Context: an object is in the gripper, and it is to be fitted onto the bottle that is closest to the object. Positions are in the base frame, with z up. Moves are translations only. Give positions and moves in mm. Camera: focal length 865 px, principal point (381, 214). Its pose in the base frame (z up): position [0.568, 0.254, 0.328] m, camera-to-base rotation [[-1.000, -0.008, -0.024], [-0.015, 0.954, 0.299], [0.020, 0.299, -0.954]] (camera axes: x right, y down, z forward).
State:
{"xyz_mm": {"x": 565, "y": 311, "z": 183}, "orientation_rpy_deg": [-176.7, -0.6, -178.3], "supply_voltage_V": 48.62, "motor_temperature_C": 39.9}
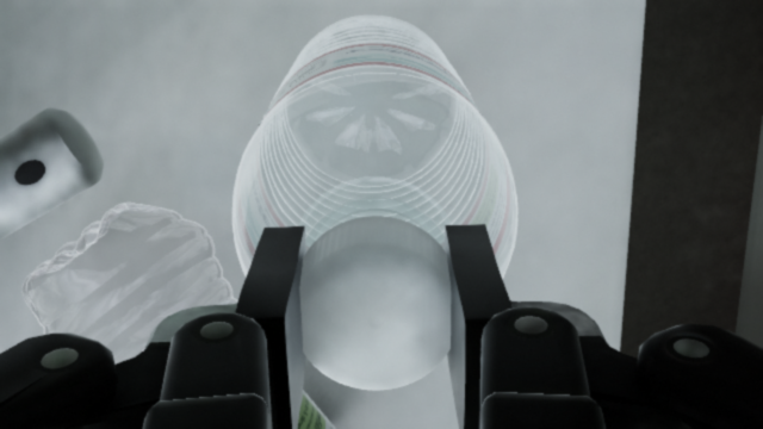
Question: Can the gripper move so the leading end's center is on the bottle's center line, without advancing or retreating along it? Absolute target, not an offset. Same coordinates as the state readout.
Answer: {"x": 565, "y": 311, "z": 183}

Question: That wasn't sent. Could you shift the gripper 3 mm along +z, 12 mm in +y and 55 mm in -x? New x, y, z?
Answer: {"x": 510, "y": 323, "z": 186}
